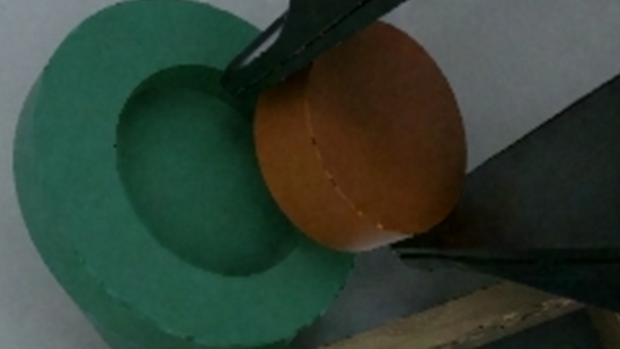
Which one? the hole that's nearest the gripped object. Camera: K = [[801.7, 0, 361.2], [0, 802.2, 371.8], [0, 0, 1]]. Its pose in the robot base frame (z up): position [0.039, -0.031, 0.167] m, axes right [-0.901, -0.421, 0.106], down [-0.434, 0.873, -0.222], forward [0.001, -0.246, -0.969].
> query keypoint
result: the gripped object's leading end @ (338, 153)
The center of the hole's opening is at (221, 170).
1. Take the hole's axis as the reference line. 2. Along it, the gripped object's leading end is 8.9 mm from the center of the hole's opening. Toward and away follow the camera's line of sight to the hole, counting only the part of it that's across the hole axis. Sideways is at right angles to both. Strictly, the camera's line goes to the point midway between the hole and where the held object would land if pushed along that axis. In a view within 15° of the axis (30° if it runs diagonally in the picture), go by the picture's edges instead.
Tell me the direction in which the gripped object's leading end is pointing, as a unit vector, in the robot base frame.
[0.54, 0.16, -0.83]

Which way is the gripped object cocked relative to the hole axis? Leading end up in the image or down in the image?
Up

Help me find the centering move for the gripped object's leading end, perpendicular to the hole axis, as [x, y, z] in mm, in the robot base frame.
[12.0, 11.7, 9.4]

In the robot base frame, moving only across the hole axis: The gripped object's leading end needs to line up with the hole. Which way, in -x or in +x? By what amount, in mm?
+x, 12 mm

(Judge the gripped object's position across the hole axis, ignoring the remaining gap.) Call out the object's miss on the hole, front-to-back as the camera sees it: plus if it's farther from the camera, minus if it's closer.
+17 mm

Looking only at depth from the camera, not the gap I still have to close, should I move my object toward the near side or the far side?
Toward the near side.

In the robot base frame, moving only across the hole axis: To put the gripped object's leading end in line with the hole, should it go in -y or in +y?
+y

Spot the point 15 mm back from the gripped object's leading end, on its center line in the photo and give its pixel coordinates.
(394, 126)

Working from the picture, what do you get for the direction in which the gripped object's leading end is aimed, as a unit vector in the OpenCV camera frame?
[-0.64, 0.09, 0.76]

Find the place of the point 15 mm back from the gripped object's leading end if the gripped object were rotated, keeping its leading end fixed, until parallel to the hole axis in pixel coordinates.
(391, 120)

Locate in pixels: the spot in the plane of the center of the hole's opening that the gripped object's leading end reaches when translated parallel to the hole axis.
(310, 170)

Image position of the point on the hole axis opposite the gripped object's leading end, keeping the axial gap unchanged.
(246, 151)
